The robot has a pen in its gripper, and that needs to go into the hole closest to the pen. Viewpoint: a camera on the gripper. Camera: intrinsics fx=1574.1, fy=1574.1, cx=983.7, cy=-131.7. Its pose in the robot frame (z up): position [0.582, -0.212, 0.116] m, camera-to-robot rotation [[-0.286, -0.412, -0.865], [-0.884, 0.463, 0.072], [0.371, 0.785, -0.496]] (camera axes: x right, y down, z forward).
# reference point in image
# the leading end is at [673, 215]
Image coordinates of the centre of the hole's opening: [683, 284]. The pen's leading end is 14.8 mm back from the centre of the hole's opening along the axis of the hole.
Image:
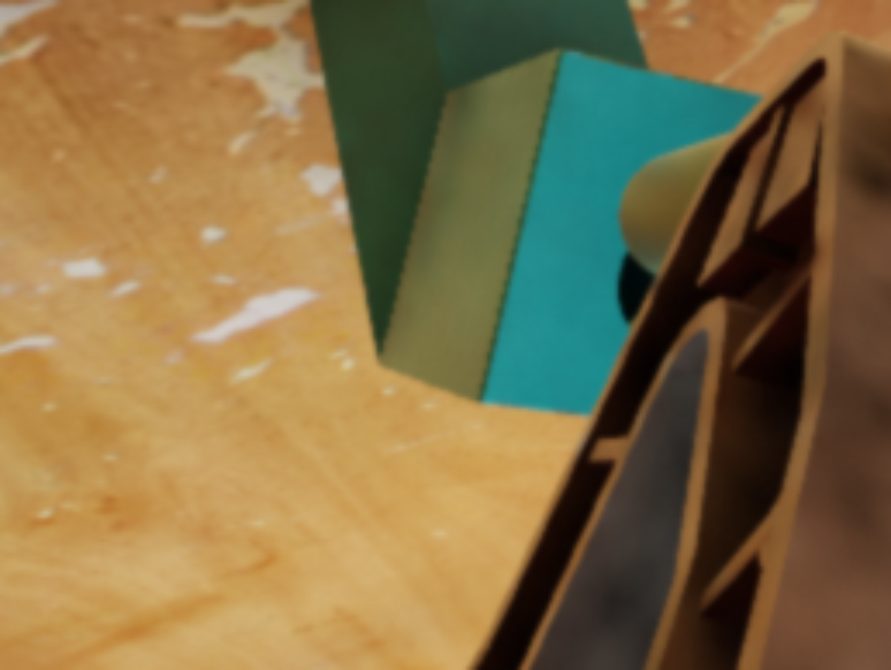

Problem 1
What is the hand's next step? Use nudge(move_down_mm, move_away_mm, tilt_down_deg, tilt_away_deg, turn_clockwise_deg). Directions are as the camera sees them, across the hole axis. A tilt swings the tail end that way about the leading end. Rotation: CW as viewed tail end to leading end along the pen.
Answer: nudge(5.4, 6.3, 3, -1, 0)
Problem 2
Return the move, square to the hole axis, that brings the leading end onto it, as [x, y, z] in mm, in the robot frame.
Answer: [-5.5, -1.9, 5.9]
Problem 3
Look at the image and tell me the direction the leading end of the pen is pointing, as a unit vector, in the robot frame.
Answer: [-0.67, 0.62, -0.41]
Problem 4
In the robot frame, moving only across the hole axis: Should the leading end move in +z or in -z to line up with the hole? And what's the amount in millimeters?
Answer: +z, 6 mm
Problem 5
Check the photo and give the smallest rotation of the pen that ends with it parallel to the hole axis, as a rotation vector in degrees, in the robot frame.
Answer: [-2, -1, 1]
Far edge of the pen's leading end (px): [730, 217]
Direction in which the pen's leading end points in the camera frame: [-0.51, 0.24, 0.83]
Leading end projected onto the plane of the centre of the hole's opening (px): [616, 218]
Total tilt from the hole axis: 3°
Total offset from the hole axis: 8 mm
